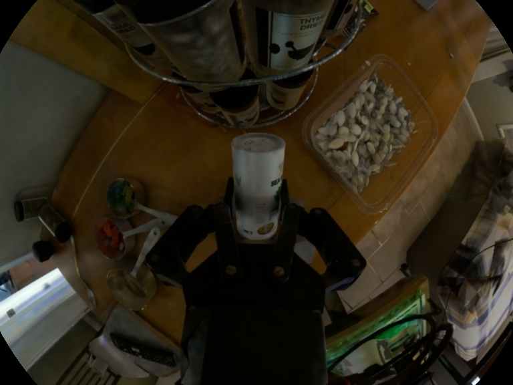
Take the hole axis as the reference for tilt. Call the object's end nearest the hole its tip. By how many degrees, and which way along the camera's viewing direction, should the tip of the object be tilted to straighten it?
4° toward the camera
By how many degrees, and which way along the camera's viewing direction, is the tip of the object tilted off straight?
4° away from the camera
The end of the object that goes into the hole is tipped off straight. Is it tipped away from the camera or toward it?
away
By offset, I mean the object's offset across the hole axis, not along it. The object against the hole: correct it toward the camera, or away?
away
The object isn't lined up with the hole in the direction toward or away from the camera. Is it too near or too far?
Too near
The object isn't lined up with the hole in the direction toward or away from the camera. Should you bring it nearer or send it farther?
Farther
